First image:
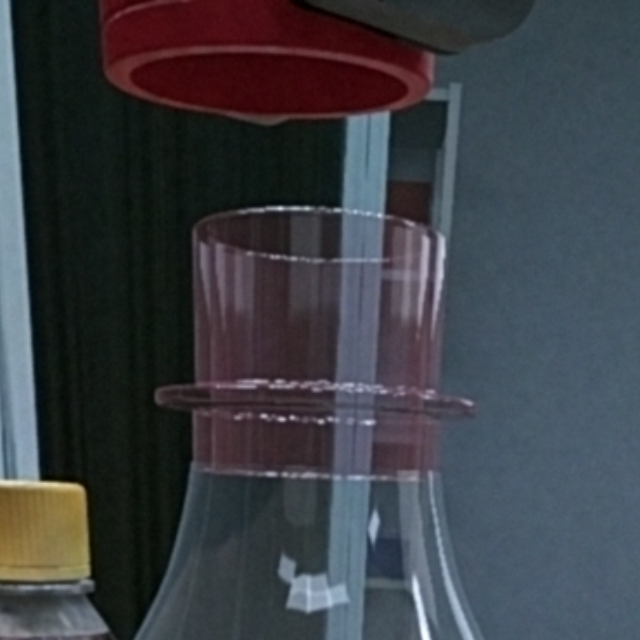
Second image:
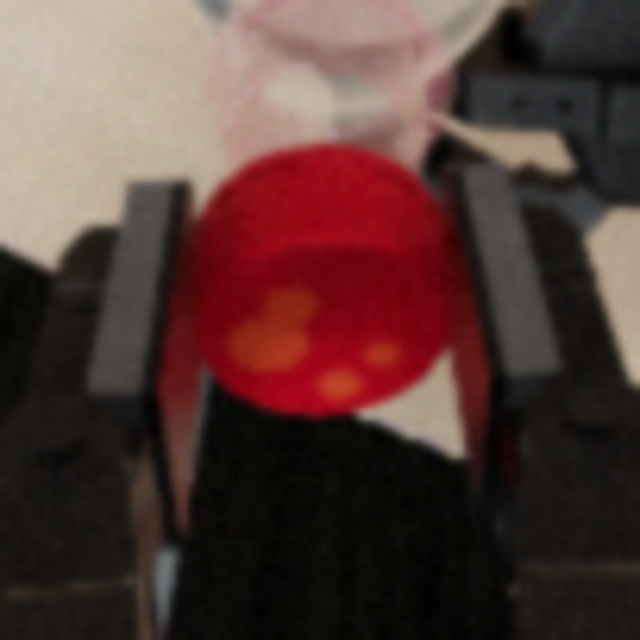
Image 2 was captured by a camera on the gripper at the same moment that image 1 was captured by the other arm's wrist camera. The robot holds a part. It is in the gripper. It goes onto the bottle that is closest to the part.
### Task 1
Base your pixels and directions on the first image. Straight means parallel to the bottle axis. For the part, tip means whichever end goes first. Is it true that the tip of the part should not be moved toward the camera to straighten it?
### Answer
No

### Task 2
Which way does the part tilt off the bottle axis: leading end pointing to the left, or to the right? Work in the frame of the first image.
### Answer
right

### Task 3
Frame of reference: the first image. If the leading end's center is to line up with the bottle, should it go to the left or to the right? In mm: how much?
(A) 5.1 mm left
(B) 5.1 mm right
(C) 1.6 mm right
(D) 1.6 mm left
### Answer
B

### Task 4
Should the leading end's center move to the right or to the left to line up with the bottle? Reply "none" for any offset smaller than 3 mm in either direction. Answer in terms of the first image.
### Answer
right

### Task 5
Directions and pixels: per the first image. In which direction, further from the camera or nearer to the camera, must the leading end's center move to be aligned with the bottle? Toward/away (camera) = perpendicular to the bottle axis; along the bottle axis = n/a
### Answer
further

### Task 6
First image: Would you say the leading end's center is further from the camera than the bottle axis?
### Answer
no
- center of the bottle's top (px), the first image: [321, 235]
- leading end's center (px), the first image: [270, 87]
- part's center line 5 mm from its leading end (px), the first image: [269, 15]
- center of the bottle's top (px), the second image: [323, 149]
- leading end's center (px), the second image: [319, 240]
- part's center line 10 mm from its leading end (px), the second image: [323, 300]
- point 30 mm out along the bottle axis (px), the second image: [310, 313]
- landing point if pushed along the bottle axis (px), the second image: [323, 186]
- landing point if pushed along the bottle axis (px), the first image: [268, 226]
